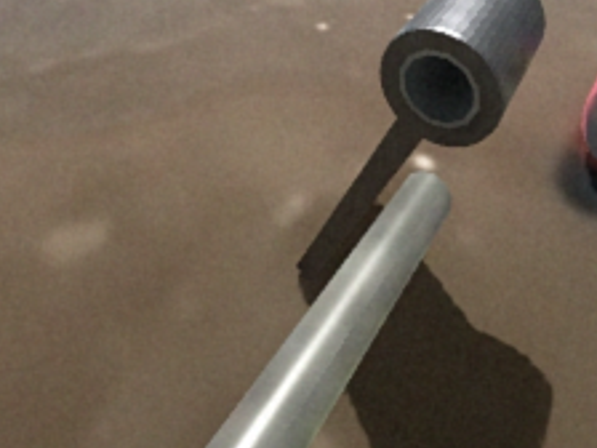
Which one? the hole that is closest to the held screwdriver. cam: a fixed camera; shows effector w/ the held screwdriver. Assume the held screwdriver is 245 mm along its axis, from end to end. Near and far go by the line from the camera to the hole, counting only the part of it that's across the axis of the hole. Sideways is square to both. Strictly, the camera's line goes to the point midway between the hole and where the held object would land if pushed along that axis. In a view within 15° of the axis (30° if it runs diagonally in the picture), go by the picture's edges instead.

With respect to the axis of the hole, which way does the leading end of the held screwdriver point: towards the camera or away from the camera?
Away

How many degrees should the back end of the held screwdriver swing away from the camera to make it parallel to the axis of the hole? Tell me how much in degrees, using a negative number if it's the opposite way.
7

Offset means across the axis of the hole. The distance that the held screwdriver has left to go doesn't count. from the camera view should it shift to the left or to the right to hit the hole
to the left

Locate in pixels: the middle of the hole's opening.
(438, 89)

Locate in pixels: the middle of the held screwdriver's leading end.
(427, 195)

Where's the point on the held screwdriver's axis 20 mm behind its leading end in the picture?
(318, 357)

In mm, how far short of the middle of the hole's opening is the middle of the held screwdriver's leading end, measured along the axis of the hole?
13.9 mm

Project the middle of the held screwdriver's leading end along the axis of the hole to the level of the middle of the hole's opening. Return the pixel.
(474, 114)

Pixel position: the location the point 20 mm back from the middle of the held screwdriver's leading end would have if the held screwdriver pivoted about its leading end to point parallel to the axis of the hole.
(317, 384)

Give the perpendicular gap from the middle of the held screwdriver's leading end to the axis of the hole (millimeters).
5.0 mm
